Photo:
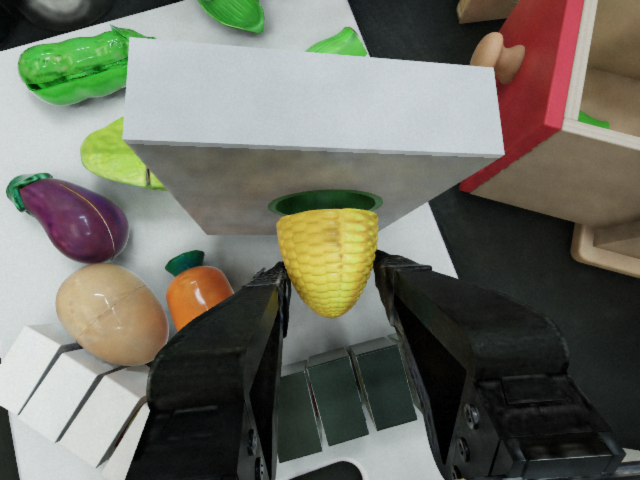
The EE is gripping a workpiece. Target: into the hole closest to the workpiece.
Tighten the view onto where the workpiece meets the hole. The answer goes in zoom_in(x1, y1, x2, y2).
zoom_in(220, 150, 420, 350)
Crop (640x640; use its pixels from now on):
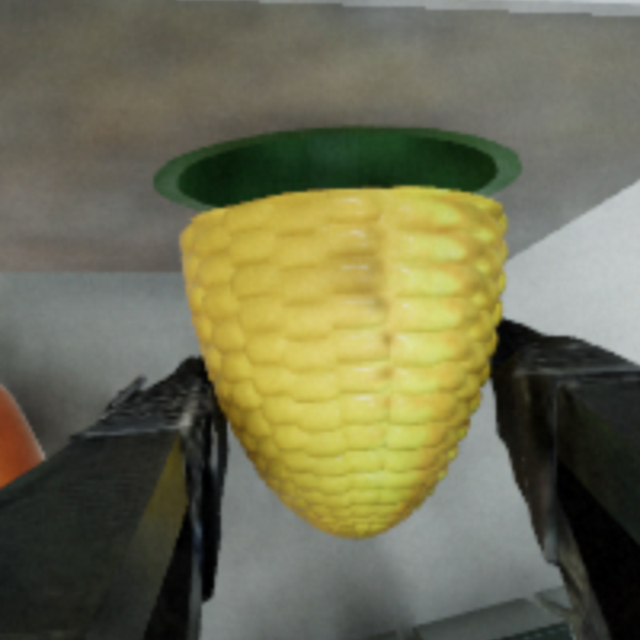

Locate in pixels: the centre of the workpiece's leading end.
(342, 226)

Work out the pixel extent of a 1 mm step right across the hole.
7.6

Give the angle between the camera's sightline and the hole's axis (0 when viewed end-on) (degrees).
74.9°

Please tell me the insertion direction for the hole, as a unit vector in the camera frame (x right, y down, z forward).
[-0.03, -0.99, 0.17]

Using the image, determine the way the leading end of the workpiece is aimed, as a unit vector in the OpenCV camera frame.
[-0.05, -0.98, 0.17]

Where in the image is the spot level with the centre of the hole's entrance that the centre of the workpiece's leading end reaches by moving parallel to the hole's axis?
(340, 170)

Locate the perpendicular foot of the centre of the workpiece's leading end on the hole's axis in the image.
(339, 235)

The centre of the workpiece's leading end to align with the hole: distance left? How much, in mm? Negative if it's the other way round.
0

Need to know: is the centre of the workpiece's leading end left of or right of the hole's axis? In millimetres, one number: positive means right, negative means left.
0

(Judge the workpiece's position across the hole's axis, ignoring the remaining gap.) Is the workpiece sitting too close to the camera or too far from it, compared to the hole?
Too close

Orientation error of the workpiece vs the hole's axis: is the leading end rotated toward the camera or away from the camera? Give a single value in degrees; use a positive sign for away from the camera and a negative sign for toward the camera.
0.0

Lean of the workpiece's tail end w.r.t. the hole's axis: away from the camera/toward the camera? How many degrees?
0.0°

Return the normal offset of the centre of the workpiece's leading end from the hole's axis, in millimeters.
5 mm
